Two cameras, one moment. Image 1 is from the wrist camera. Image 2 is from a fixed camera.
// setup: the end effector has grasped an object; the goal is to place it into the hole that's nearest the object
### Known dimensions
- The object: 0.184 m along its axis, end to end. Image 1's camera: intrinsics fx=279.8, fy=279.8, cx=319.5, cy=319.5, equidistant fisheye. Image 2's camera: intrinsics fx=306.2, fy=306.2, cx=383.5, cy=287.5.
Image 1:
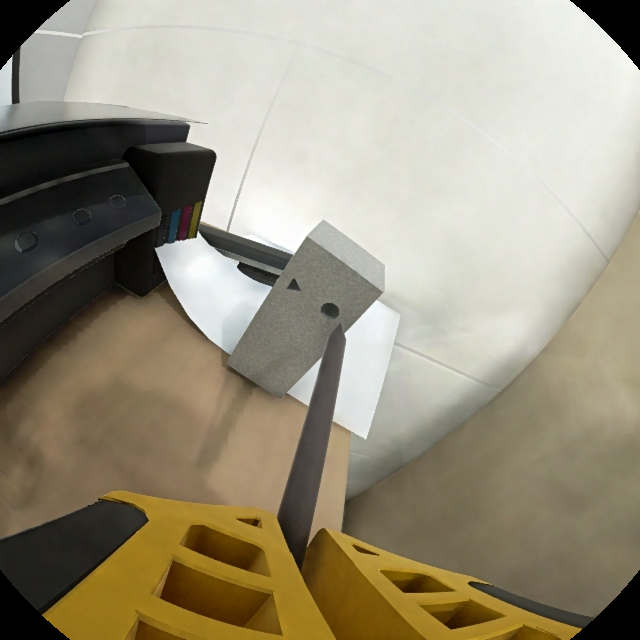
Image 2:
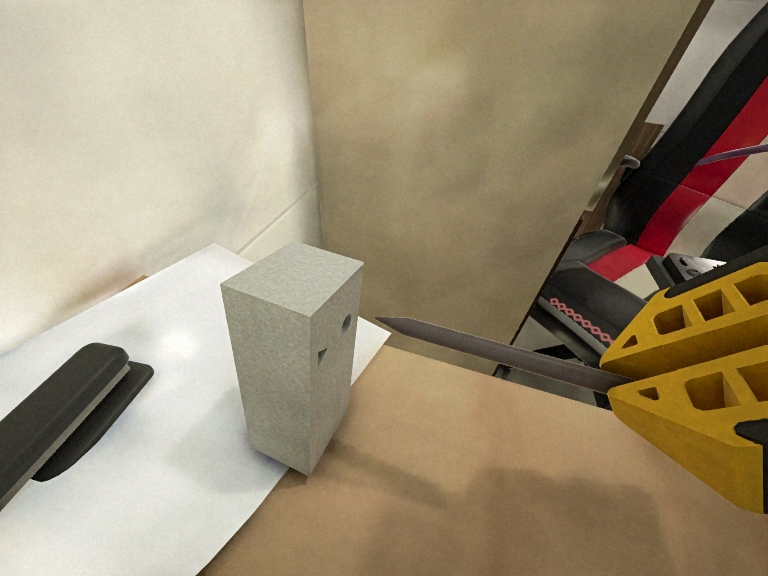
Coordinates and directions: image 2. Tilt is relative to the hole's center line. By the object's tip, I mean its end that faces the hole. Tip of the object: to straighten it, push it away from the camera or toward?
Toward
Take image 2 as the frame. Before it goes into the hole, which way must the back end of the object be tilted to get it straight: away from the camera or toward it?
The back end must be tilted 2° away from the camera.
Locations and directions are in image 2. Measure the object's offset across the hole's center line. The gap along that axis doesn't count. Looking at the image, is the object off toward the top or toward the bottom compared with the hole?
It's off toward the top of the image.
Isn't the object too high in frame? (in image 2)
Yes
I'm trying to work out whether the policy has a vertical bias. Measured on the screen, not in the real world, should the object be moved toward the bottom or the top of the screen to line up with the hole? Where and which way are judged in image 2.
Bottom
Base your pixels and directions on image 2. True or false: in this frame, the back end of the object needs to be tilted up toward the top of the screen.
False
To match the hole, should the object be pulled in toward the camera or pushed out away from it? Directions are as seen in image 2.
Pulled in
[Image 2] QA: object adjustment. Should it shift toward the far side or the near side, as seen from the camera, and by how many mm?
Near side, 1.2 mm
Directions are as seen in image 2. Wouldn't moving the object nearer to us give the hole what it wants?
Yes
